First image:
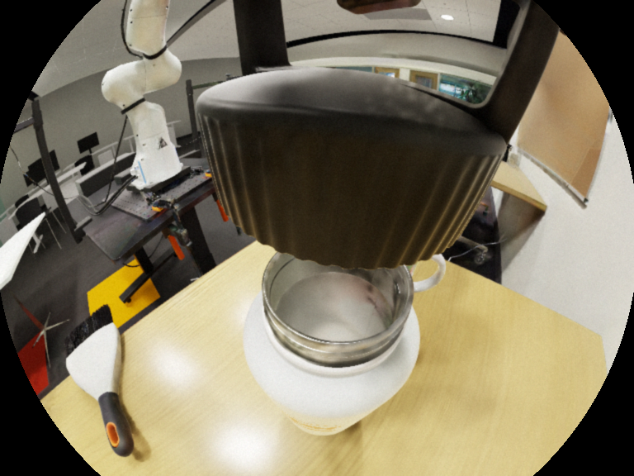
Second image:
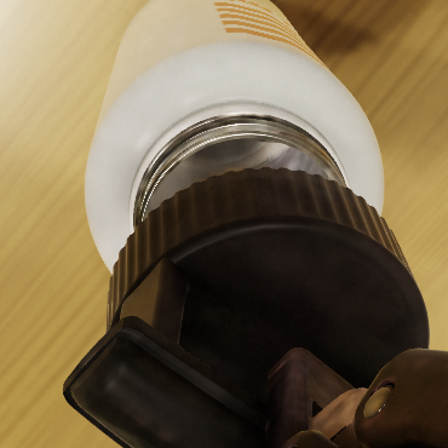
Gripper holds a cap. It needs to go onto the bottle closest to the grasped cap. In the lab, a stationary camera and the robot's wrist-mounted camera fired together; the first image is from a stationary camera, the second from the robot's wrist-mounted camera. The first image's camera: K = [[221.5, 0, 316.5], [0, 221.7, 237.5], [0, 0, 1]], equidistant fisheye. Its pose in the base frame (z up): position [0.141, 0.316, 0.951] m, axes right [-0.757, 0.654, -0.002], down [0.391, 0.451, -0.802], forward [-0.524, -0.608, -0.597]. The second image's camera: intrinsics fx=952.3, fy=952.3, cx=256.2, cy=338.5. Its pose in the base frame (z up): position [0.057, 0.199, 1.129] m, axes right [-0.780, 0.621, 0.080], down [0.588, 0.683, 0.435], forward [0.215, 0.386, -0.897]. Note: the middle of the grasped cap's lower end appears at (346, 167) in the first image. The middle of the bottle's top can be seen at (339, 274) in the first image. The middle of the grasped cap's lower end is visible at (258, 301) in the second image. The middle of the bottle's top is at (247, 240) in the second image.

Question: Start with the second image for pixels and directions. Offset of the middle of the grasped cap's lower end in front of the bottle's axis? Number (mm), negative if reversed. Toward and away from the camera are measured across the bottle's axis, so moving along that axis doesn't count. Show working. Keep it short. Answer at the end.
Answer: The second image: leading end at (258, 301), bottle at (247, 240)
The first image: leading end at (346, 167), bottle at (339, 274)
Let g be the gap along the axis, d the offset away from the second image's camera, and s the offset to the right in the second image
s ≈ -0.2 mm
In the second image it looks 14.1 mm out along the axis: 0.35 g + 0.94 d = 14.1
In the first image it looks 28.5 mm out along the axis: 0.7 g - 0.67 d + 0.26 s = 28.5
Solving: g = 40.7 mm, d = -0.1 mm
=> 0.1
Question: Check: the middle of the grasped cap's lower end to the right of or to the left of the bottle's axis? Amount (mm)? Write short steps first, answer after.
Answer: Leading end at (258, 301), bottle at (247, 240)
Gap along the axis ≈ 41.0 mm
Pushed straight on, it lands at (246, 240)
Its miss has a component of 0.9 px to the left
Scale that way ≈ 3.76 px/mm
Offset = 0.9 / 3.76 = 0.2 mm
=> 0.2 mm left
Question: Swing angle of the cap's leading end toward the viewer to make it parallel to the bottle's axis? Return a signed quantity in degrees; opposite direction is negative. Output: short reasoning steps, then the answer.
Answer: If it were straight, the cap would be seen about 24° from end-on
It's seen about 35° from end-on
Its rear end leans 35 - 24 = 11° away from the viewer, so its leading end points toward the viewer
=> -11
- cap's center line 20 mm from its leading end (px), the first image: (354, 94)
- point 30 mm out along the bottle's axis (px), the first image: (344, 202)
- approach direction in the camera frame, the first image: [0.00, 0.80, 0.60]
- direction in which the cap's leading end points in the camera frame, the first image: [-0.04, 0.68, 0.73]
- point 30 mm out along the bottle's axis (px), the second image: (255, 283)
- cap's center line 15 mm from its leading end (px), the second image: (266, 340)
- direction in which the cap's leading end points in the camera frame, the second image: [-0.11, -0.59, 0.80]
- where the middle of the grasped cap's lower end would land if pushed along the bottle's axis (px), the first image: (338, 274)
